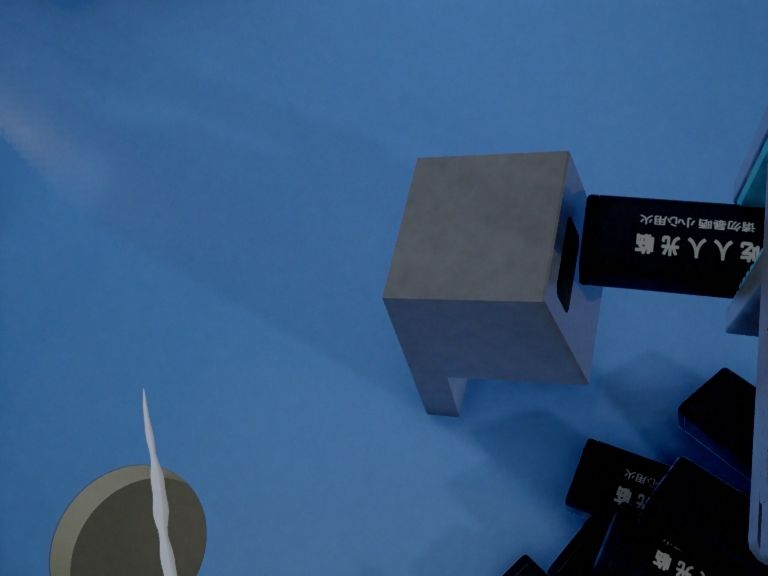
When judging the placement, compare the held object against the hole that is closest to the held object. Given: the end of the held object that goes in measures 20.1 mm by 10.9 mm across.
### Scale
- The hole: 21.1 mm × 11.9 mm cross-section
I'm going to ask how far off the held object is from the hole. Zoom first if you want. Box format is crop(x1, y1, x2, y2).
crop(498, 60, 768, 330)
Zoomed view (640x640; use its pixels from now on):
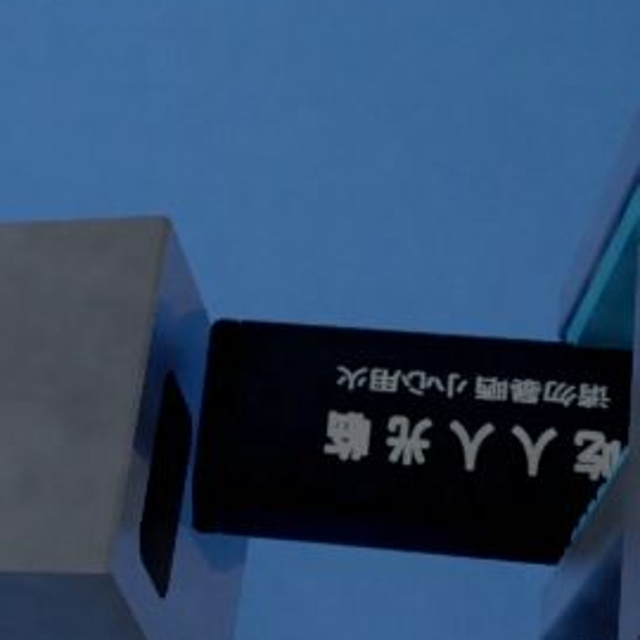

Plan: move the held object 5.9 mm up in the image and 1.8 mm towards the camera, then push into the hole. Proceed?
Not yet. That move goes the wrong way. Tilt the held object's back end 4.9° up in the image and 11.3° towards the camera, pivoting on its leading end. Shift the held object 5.9 mm down in the image and 1.8 mm towards the camera. Then slide it straight in.
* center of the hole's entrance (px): (166,484)
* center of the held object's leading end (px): (200,424)
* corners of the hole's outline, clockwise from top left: (168,359), (194,423), (165,608), (136,551)
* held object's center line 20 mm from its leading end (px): (413,441)
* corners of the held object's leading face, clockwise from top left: (211,307), (211,365), (189,540), (188,487)
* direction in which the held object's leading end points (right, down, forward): [-0.96, -0.10, 0.25]
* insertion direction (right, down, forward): [-0.90, -0.02, 0.44]
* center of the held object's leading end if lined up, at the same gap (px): (195,484)
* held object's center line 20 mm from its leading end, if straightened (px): (411,423)
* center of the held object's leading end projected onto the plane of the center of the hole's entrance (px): (172,424)
